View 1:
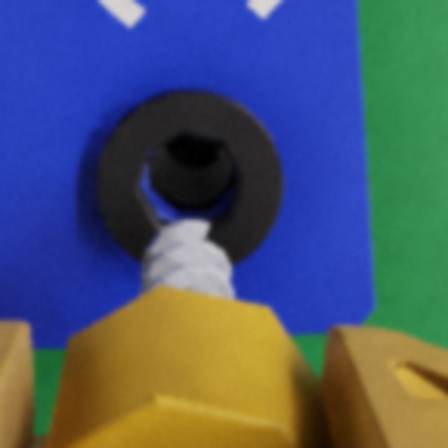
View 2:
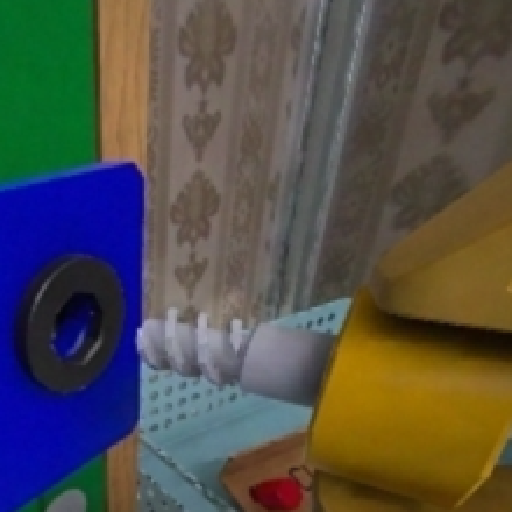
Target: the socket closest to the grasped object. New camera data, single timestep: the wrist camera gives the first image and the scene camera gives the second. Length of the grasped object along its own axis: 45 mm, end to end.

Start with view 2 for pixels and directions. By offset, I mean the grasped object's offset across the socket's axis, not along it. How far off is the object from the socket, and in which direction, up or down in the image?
2.3 mm up
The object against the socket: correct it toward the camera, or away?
toward the camera
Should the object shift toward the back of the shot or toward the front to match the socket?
Toward the front
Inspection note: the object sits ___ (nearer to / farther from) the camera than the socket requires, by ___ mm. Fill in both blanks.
Farther from, 5.5 mm
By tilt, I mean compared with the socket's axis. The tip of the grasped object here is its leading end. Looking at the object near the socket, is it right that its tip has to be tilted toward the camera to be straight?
No
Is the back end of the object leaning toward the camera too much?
No
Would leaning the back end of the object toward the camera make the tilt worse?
No
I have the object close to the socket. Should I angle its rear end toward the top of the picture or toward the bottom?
Bottom
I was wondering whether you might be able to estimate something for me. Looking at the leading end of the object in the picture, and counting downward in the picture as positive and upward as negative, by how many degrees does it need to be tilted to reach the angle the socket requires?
-5°
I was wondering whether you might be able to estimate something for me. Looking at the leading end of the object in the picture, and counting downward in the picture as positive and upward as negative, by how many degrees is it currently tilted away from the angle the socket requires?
+5°
